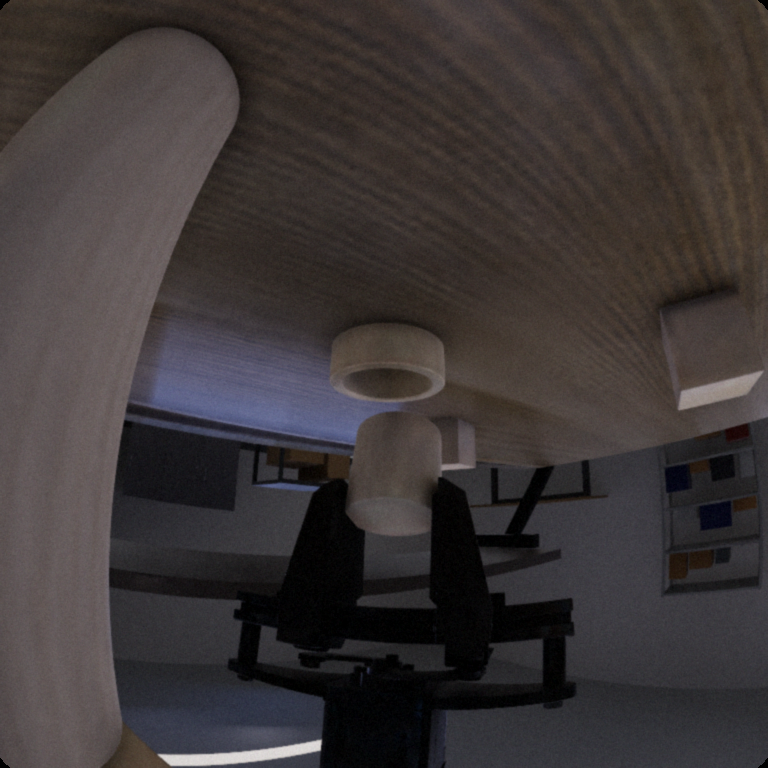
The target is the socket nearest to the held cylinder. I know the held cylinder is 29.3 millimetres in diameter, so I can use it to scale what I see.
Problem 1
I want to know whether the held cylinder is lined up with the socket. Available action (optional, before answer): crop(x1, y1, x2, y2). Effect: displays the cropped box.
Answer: crop(200, 280, 460, 540)
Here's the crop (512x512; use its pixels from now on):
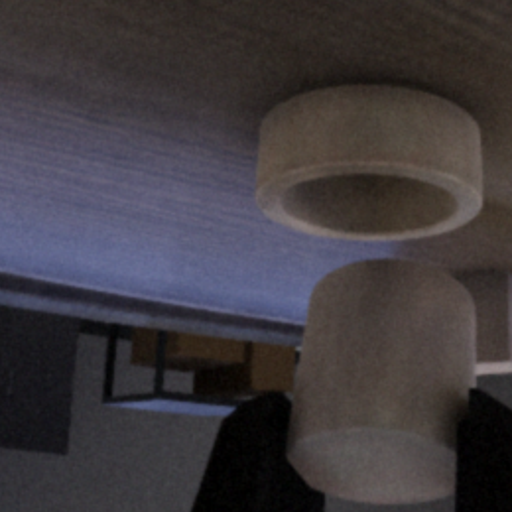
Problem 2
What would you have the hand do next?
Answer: Tilt the held cylinder's rear end 3 degrees right and 24 degrees away from the camera, pivoting on its leading end. Shift the held cylinder 5 mm left. Then slide it straight in.
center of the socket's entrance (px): (368, 208)
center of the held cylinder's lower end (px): (391, 311)
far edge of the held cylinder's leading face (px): (388, 354)
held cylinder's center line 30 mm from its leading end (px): (379, 467)
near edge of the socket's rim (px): (367, 175)
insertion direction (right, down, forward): [0.03, -0.94, 0.34]
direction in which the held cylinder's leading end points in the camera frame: [0.09, -0.72, 0.69]
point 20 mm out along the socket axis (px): (365, 316)
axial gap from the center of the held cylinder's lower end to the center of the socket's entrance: 19 mm
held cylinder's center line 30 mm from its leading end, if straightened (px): (388, 482)
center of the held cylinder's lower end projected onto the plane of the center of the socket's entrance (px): (393, 209)
